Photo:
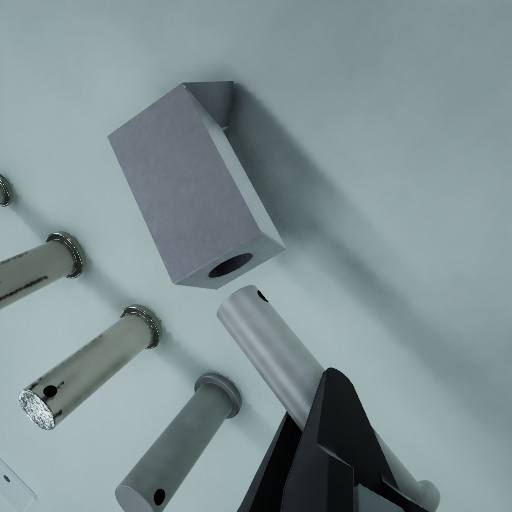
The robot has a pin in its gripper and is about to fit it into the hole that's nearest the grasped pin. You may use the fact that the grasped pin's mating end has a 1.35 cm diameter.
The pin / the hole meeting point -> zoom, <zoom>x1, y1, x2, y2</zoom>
<zoom>110, 240, 340, 470</zoom>
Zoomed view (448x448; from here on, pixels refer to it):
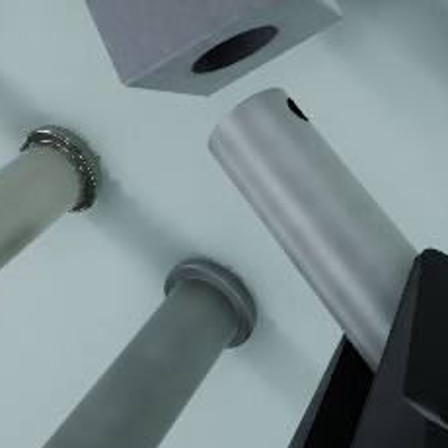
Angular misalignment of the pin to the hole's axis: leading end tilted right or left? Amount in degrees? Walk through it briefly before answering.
Leading end at (245, 119)
30 mm back along its center line: (384, 295)
If it were straight, that would be at (344, 321)
The difference has a component of 46.8 px right
At about 7.78 px/mm, that's 46.8 / 7.78 = 6.0 mm
Its rear end leans asin(6.0 / 30) = 12° that way, so its leading end points left
=> left, 12°
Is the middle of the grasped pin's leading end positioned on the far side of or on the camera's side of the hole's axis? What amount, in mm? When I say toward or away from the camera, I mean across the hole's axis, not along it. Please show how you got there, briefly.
Leading end at (245, 119), hole at (235, 50)
Gap along the axis ≈ 10.3 mm
Pushed straight in, it lands at (215, 55)
Its miss has a component of 4.0 px towards the camera
Scale that way ≈ 1.79 px/mm
Offset = 4.0 / 1.79 = 2.2 mm
=> camera's side, 2.2 mm
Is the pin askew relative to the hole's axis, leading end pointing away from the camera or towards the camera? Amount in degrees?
away, 10°
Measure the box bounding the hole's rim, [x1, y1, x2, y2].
[191, 25, 277, 73]
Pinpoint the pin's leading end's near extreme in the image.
(236, 104)
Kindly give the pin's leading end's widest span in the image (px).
96 px
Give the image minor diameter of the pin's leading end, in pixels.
32 px
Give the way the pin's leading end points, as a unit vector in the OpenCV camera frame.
[-0.60, -0.70, 0.39]
